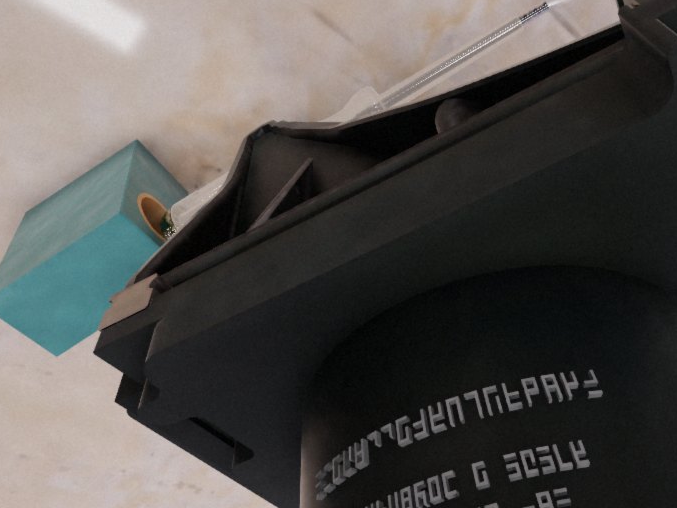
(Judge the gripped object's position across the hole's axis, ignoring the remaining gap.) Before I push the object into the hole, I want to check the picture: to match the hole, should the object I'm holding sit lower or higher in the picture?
higher
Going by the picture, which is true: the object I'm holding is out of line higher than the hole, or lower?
lower
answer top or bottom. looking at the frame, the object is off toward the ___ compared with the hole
bottom
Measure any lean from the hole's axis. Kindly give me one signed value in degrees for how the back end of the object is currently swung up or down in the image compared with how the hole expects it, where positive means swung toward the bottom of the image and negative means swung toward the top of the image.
+2°
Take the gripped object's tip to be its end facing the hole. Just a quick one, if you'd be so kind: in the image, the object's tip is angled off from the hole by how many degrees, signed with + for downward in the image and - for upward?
-2°
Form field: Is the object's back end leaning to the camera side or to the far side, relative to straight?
The back end leans 6° to the camera side.
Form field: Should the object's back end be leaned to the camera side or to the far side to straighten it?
The back end should be leaned 6° to the far side.
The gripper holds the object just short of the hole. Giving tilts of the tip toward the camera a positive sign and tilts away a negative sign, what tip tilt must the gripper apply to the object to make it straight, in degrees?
+6°
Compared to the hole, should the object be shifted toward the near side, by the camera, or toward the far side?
Toward the far side, 5.3 mm.
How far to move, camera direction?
5.3 mm away from the camera.
